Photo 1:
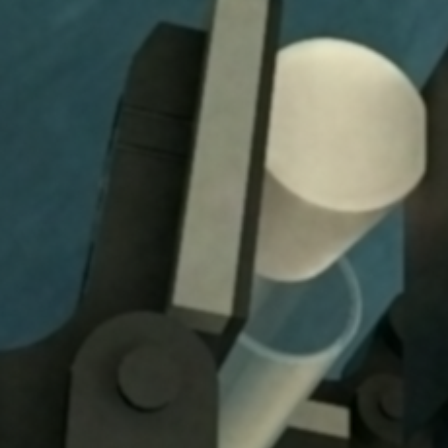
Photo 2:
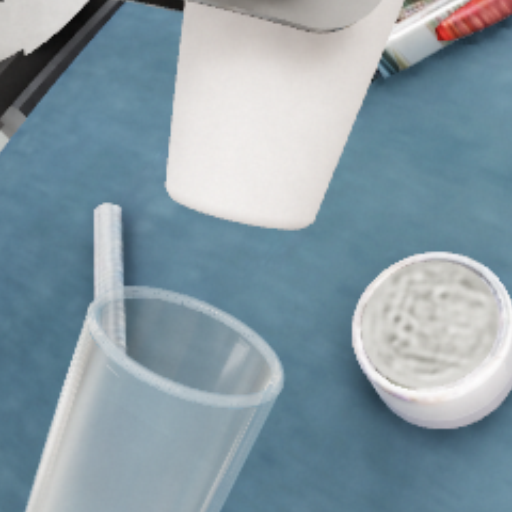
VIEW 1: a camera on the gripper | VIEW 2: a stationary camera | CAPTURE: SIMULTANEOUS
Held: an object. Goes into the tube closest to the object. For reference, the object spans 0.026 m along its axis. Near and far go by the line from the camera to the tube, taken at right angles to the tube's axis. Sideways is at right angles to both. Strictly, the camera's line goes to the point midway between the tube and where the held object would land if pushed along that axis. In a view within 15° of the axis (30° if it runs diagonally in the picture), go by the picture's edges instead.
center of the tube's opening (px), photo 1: (285, 284)
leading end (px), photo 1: (280, 222)
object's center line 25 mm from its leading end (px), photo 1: (337, 125)
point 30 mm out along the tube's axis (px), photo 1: (374, 146)
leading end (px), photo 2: (238, 208)
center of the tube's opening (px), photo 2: (189, 337)
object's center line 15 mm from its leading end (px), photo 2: (274, 63)
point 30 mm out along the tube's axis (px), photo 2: (314, 57)
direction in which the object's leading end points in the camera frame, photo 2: [-0.24, 0.86, 0.45]
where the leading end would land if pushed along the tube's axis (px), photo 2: (192, 315)
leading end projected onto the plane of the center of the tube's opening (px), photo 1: (246, 278)
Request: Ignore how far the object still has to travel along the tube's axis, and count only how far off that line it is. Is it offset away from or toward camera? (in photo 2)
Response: Away
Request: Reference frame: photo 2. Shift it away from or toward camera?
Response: Toward
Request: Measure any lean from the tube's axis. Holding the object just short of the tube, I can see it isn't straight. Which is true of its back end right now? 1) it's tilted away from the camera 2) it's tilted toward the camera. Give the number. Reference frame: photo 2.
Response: 1
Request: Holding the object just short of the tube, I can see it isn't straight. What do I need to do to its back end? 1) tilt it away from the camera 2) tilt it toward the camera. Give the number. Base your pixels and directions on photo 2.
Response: 2
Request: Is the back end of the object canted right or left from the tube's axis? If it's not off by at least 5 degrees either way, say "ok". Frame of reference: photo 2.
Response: left
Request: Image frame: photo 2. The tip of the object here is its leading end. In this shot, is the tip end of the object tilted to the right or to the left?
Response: It's tilted to the right.
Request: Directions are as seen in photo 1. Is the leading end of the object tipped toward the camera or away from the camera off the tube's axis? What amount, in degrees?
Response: away, 11 degrees
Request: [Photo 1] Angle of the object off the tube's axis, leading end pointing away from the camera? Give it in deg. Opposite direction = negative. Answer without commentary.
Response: +11
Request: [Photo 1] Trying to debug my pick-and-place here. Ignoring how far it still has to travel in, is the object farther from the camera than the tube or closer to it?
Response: Closer
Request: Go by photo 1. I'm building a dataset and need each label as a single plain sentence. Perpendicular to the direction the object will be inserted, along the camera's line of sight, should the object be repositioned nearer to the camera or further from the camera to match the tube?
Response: It should be repositioned further from the camera.
